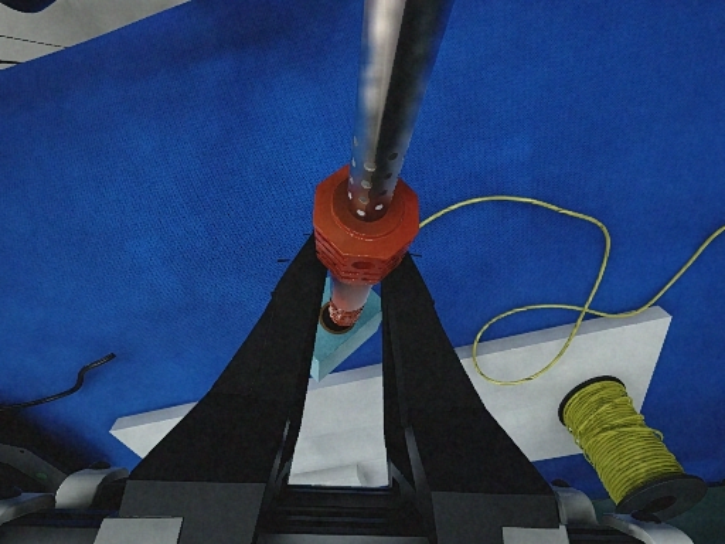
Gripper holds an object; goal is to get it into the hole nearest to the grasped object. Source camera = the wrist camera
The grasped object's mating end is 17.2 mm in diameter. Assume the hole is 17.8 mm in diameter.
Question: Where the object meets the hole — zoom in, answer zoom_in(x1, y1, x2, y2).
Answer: zoom_in(260, 220, 410, 370)
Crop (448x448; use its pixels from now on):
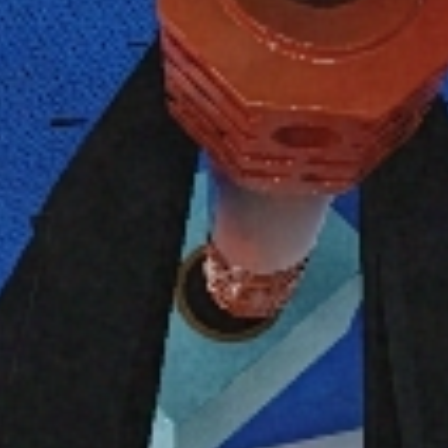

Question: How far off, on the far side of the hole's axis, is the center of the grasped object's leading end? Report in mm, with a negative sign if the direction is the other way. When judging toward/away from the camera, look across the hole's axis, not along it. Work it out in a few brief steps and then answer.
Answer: Leading end at (251,274), hole at (230,288)
Gap along the axis ≈ 8.4 mm
Pushed straight in, it lands at (248,292)
Its miss has a component of 0.6 px toward the camera
Scale that way ≈ 4.82 px/mm
Offset = 0.6 / 4.82 = 0.1 mm
=> -0.1

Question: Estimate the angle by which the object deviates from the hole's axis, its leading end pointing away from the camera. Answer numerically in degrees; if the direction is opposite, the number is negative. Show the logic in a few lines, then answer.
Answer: Leading end at (251,274)
50 mm back along its center line: (269,191)
If it were straight, that would be at (280,126)
The difference has a component of 61.7 px toward the camera
At about 6.09 px/mm, that's 61.7 / 6.09 = 10.1 mm
Its back end leans asin(10.1 / 50) = 12° that way, so its leading end points away from the camera
=> 12
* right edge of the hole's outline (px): (276,296)
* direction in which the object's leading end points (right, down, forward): [-0.10, 0.34, 0.94]
